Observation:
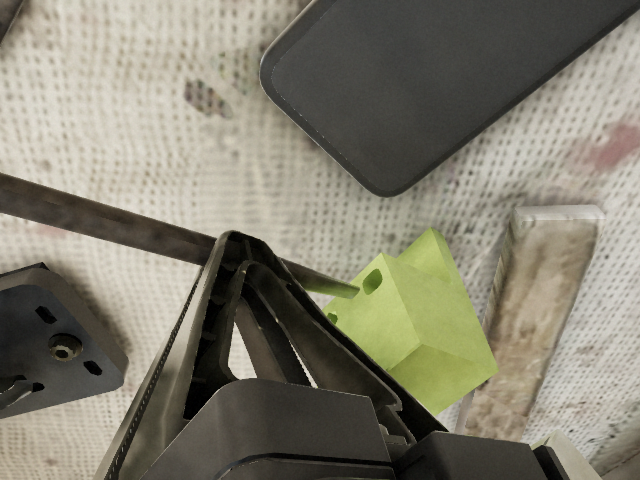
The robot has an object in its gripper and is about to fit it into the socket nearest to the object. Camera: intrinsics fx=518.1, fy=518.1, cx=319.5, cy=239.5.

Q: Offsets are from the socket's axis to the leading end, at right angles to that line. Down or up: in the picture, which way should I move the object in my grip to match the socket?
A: up

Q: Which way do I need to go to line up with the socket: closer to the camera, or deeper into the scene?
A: Closer to the camera.

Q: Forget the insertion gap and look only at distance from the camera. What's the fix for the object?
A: Move it toward the camera.

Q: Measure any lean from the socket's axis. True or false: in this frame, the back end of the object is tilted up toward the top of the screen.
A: False

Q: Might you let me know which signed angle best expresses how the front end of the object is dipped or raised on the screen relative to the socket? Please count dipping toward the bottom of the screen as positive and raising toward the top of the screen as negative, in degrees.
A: -4°

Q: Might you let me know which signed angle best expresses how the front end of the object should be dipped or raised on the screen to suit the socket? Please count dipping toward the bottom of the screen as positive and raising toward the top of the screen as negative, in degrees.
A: +4°
